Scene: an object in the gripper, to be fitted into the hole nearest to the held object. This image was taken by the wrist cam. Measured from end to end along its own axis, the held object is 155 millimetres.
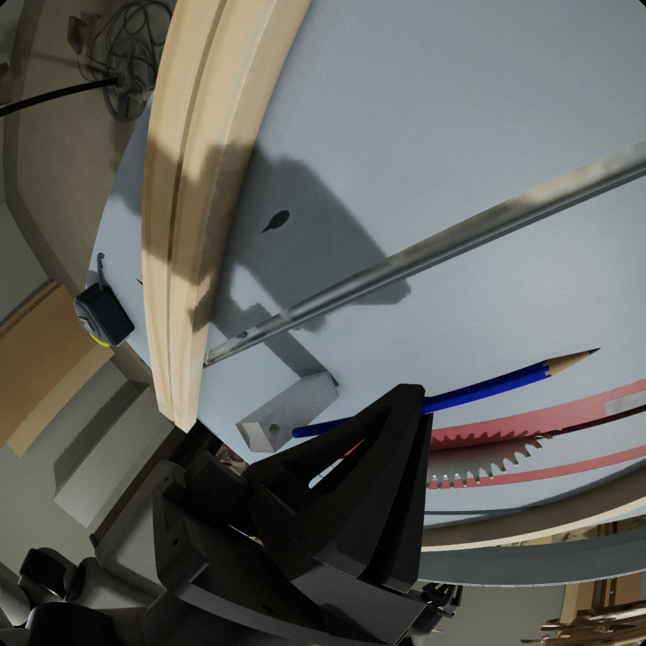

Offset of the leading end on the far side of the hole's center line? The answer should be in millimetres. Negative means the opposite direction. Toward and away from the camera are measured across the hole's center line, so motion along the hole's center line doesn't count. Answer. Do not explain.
+9

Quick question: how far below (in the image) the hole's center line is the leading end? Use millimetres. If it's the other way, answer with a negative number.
+3

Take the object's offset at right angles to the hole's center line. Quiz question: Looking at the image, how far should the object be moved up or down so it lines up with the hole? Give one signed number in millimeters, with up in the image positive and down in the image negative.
+3 mm

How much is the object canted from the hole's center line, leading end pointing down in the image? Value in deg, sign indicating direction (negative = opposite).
+4

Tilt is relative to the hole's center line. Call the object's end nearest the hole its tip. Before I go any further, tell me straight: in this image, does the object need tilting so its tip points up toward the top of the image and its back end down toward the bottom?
Yes

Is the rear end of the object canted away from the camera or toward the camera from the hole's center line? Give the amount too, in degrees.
Toward, 1 deg

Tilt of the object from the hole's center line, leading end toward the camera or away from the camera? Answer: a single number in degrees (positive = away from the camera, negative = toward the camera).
+1
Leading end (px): [294, 433]
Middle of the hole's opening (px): [275, 429]
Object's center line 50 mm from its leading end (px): [361, 421]
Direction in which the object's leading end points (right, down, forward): [-0.68, 0.36, 0.64]
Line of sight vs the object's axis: 39 deg

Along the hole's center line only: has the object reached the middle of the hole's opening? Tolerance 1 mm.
No
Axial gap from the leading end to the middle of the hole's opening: 7 mm
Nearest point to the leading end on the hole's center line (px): [282, 429]
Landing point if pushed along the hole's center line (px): [287, 433]
